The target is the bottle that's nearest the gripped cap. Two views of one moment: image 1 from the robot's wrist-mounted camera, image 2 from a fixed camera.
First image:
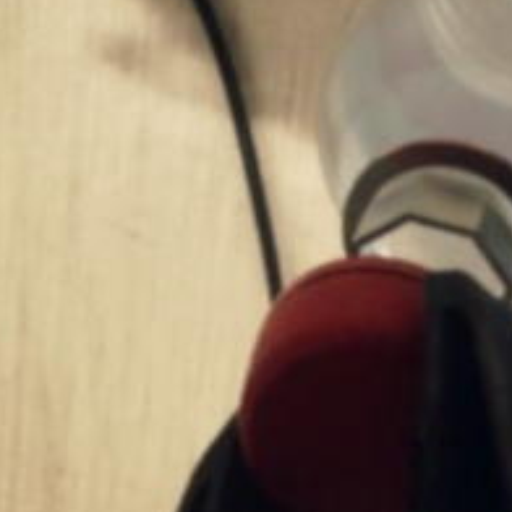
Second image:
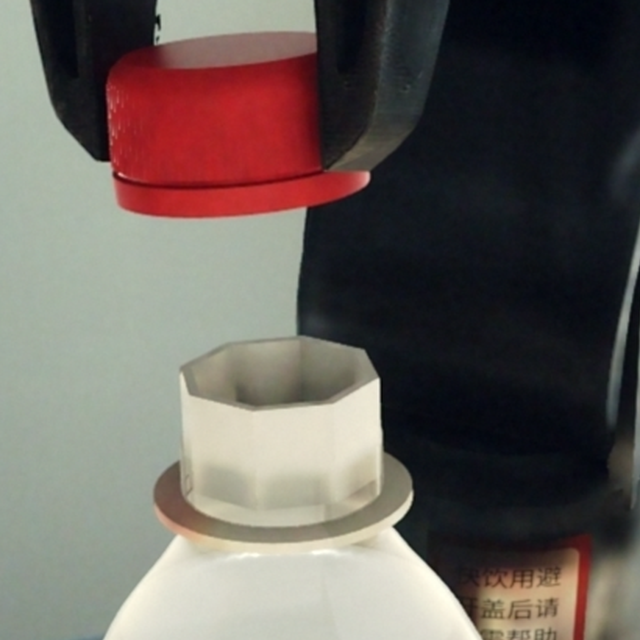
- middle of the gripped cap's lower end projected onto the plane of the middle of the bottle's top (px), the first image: (418, 268)
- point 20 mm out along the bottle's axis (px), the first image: (396, 371)
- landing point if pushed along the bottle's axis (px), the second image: (251, 380)
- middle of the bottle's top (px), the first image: (426, 293)
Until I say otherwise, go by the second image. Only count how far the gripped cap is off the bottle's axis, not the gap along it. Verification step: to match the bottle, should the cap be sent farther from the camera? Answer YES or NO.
YES
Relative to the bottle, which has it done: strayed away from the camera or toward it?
toward
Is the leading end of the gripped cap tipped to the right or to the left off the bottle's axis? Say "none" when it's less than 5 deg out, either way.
none
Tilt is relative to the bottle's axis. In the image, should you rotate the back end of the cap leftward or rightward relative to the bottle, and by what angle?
Rightward, 3°
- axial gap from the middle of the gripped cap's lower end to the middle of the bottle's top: 25.1 mm
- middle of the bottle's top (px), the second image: (278, 371)
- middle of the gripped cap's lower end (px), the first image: (378, 365)
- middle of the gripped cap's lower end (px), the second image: (242, 188)
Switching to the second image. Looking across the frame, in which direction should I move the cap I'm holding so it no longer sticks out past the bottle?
To the right.
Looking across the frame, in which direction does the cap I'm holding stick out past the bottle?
To the left.
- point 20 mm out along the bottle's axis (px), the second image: (272, 221)
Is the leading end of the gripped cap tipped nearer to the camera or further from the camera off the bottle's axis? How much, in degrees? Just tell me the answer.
nearer, 6 deg
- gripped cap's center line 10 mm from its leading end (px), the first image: (368, 411)
